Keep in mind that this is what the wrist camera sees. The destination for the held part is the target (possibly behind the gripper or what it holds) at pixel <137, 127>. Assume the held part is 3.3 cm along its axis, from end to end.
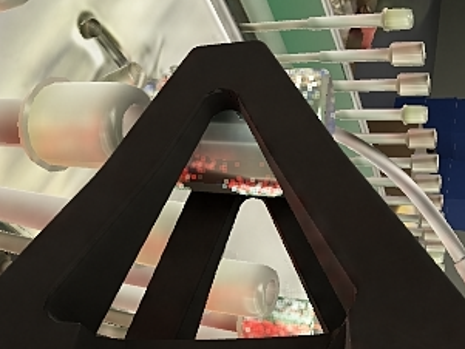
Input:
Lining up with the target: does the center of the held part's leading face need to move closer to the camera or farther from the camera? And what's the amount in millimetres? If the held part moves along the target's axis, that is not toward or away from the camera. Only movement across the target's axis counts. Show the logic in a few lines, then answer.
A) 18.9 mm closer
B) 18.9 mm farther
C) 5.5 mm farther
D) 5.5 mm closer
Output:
Leading end at x=173, y=127, target at x=137, y=127
Gap along the axis ≈ 13.3 mm
Pushed straight on, it lands at x=123, y=124
Its miss has a component of 14.9 px closer to the camera
Scale that way ≈ 2.72 px/mm
Offset = 14.9 / 2.72 = 5.5 mm
So: C

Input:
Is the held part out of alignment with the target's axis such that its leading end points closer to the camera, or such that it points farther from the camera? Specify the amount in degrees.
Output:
closer, 13°

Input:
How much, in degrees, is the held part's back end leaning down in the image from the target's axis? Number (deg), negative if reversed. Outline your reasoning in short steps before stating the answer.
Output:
Leading end at x=173, y=127
30 mm back along its center line: x=317, y=133
If it were straight, that would be at x=309, y=133
The difference has a component of 0.1 px up in the image
At about 5.27 px/mm, that's 0.1 / 5.27 = 0.0 mm
Its back end leans asin(0.0 / 30) = 0° that way
So: 0

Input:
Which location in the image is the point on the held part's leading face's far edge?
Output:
x=192, y=128

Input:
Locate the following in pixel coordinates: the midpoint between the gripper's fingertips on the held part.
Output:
x=240, y=94

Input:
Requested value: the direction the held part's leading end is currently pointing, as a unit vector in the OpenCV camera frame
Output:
[-0.98, -0.04, 0.20]

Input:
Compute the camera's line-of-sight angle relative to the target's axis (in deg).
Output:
53°
